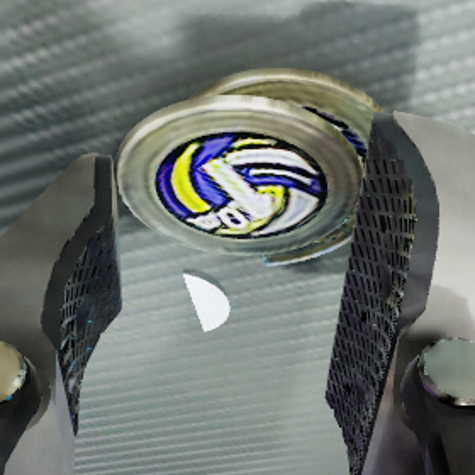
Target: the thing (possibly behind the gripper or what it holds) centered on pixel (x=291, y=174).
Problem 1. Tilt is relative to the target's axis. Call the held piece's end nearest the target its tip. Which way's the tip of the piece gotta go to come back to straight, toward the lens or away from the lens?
Away
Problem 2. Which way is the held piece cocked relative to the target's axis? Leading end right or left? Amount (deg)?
Left, 1.3°
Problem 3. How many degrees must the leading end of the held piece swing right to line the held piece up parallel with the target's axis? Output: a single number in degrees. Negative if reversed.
+1.3
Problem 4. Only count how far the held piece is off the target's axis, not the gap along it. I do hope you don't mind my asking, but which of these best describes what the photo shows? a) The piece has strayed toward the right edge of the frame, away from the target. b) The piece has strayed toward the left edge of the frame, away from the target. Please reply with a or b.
b
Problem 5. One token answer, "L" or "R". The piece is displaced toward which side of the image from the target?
L
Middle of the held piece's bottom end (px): (246, 186)
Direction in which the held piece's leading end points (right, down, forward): [0.06, -0.81, 0.58]
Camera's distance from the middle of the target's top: 13.7 cm
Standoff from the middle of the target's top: 4.1 mm
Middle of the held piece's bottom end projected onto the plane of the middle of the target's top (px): (247, 168)
